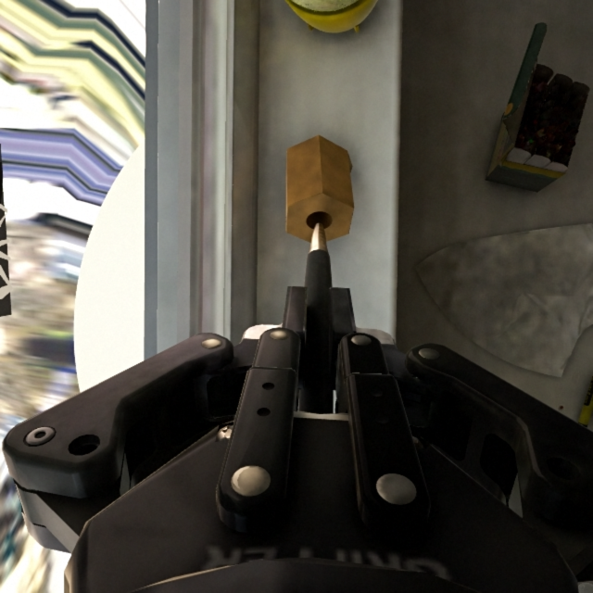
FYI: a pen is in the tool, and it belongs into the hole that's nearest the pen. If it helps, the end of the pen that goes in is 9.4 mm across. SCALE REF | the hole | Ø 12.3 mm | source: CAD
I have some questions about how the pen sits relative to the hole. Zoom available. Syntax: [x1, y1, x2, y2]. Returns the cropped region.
[270, 170, 370, 270]
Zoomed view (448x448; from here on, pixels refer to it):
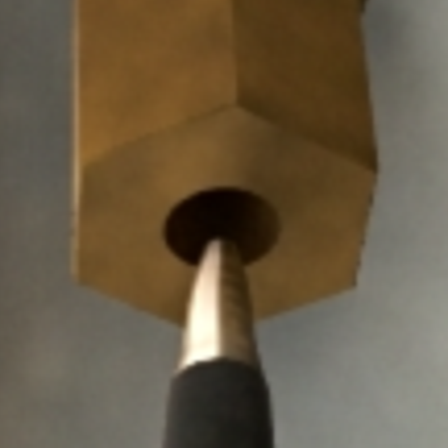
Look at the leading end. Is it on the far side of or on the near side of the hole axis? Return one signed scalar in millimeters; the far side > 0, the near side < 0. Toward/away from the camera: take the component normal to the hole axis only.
1.7
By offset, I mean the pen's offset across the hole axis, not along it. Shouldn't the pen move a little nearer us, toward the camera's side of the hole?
Yes
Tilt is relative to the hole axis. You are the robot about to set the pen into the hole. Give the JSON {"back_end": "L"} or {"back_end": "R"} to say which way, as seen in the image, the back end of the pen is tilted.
{"back_end": "L"}
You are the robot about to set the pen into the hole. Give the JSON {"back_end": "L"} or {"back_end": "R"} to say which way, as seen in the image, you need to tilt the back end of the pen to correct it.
{"back_end": "R"}
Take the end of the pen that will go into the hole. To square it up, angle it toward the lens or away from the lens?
Toward the lens
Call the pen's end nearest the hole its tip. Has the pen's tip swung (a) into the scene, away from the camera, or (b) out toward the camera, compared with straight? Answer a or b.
a
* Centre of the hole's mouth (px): [222, 229]
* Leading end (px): [220, 250]
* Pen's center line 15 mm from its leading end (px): [219, 341]
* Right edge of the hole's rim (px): [281, 225]
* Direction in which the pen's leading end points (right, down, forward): [0.04, -0.71, 0.70]
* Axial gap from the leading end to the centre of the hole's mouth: 1.4 mm
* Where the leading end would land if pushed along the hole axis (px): [220, 241]
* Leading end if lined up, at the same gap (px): [222, 239]
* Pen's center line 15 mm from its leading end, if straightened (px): [227, 359]
